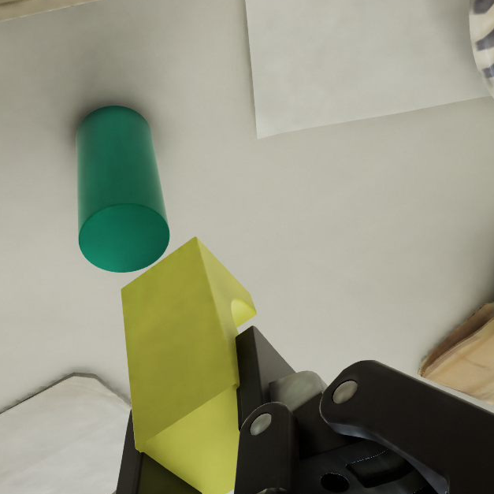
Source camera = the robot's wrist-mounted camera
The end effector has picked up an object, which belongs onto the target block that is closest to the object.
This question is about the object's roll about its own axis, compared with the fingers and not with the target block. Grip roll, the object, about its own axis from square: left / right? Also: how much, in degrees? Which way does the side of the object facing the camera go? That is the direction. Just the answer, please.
right, 2 degrees

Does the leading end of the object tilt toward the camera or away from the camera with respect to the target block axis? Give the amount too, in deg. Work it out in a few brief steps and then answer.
If it were straight, the object would be seen about 45° from end-on
It's seen about 38° from end-on
Its back end leans 45 - 38 = 7° toward the camera, so its leading end points away from the camera
Final answer: away, 7 degrees

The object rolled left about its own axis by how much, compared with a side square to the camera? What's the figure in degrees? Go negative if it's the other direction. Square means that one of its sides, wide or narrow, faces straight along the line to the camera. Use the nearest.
27

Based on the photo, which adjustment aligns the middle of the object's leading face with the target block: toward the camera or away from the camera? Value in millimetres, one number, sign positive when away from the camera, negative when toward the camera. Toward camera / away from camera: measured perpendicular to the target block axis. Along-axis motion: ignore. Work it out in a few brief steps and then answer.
Leading end at (186, 291), target block at (124, 239)
Gap along the axis ≈ 16.4 mm
Pushed straight on, it lands at (179, 256)
Its miss has a component of 24.6 px away from the camera
Scale that way ≈ 2.37 px/mm
Offset = 24.6 / 2.37 = 10.4 mm
Final answer: -10.4

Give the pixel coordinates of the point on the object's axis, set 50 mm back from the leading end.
(213, 414)

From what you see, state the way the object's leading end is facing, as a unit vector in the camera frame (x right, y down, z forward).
[-0.15, -0.51, 0.85]

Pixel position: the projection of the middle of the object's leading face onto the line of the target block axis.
(128, 275)
